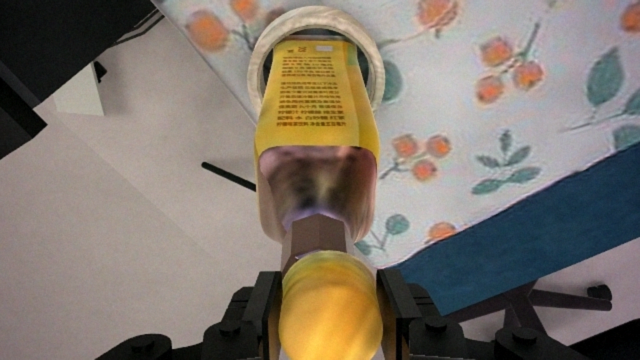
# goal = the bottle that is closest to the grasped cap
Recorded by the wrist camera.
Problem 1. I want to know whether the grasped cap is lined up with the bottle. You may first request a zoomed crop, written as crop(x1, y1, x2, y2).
crop(260, 180, 440, 360)
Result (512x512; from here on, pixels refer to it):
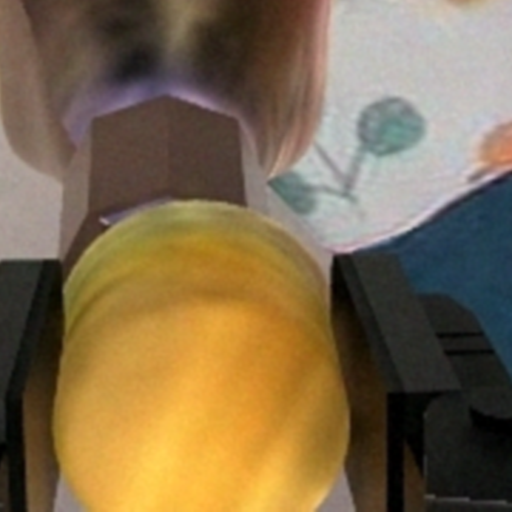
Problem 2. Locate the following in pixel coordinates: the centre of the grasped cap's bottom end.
(197, 326)
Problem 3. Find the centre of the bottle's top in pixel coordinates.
(166, 271)
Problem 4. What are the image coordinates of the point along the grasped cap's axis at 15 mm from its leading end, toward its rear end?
(200, 398)
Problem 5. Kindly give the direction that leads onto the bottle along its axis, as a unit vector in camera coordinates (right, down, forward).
[-0.02, -0.54, 0.84]
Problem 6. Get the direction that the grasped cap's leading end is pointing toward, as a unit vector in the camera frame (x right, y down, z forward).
[0.00, -0.28, 0.96]
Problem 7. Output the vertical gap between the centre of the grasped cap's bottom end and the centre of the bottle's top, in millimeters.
9.2
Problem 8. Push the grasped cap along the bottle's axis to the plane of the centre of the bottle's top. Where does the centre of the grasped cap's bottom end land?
(194, 271)
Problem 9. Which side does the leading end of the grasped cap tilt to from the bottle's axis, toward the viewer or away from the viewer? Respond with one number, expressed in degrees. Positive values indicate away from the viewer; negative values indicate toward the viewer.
16
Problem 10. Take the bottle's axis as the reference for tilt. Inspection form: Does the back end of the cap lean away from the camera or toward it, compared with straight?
The back end leans 16° toward the camera.
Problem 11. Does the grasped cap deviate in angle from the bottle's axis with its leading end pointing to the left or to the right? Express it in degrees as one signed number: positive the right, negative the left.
0
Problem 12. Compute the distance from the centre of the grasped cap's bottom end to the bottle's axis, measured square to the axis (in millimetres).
3.5
